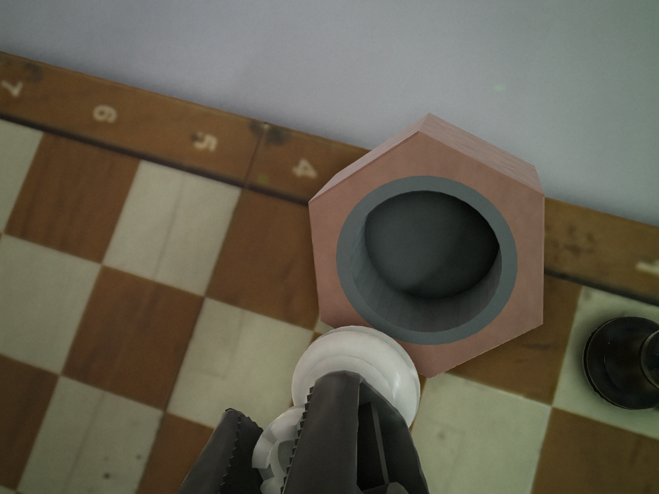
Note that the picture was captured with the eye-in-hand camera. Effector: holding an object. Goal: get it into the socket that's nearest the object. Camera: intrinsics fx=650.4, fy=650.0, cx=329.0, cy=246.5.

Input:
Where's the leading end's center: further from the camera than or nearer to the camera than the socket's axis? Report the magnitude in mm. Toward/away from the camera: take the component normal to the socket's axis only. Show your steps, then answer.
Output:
Leading end at x=359, y=384, socket at x=424, y=263
Gap along the axis ≈ 11.7 mm
Pushed straight in, it lands at x=372, y=347
Its miss has a component of 95.5 px further from the camera
Scale that way ≈ 5.78 px/mm
Offset = 95.5 / 5.78 = 16.5 mm
=> further, 16.5 mm
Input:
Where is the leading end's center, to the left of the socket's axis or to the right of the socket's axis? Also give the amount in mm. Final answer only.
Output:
left, 3.9 mm
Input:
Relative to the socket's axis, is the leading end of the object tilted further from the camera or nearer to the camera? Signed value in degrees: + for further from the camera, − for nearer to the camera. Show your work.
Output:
Leading end at x=359, y=384
10 mm back along its center line: x=340, y=411
If it were straight, that would be at x=345, y=423
The difference has a component of 9.1 px nearer to the camera
At about 6.39 px/mm, that's 9.1 / 6.39 = 1.4 mm
Its rear end leans asin(1.4 / 10) = 8° that way, so its leading end points further from the camera
=> +8
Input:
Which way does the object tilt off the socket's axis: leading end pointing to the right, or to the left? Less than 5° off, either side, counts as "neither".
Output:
right
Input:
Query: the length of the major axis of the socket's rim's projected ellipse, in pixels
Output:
152 px
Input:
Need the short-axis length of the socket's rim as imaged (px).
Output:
140 px
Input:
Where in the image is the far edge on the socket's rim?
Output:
x=403, y=328
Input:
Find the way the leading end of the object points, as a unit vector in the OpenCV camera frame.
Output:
[0.30, -0.15, 0.94]
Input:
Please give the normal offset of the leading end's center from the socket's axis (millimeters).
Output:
17.0 mm
